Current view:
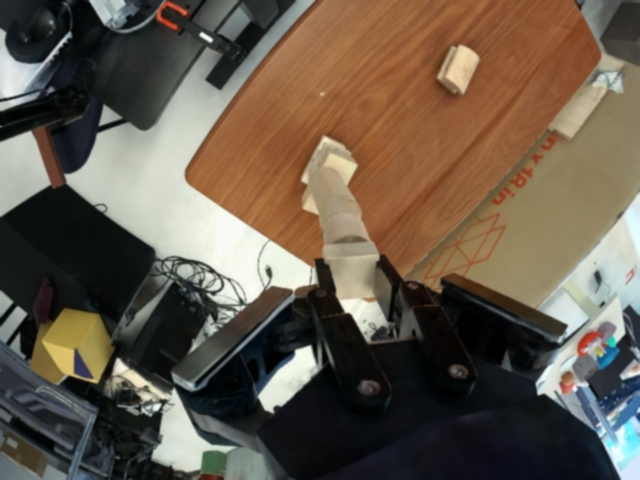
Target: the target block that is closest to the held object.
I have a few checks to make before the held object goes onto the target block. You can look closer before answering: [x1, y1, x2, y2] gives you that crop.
[320, 220, 420, 320]
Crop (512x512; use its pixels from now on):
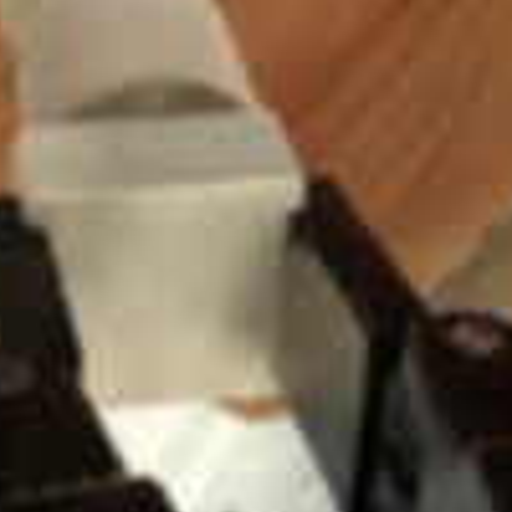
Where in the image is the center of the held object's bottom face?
[140, 226]
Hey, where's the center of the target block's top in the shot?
[155, 187]
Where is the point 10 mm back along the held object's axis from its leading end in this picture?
[154, 278]
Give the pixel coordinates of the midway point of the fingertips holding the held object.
[149, 266]
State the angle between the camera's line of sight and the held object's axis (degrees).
36.7
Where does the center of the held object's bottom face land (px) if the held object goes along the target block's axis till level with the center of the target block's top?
[136, 209]
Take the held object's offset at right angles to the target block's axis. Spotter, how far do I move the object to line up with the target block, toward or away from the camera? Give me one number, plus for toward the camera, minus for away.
+2.3 mm
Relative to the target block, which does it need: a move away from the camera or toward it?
toward
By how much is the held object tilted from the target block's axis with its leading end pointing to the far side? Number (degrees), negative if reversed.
-1.4
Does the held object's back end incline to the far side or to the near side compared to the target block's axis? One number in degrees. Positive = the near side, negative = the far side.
-1.4
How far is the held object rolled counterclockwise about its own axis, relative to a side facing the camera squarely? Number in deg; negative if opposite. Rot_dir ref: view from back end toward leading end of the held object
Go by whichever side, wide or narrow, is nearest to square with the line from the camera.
-14.2
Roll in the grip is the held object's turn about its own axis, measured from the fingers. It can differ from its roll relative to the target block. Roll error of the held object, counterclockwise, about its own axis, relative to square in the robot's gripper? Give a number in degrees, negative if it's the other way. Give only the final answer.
1.4
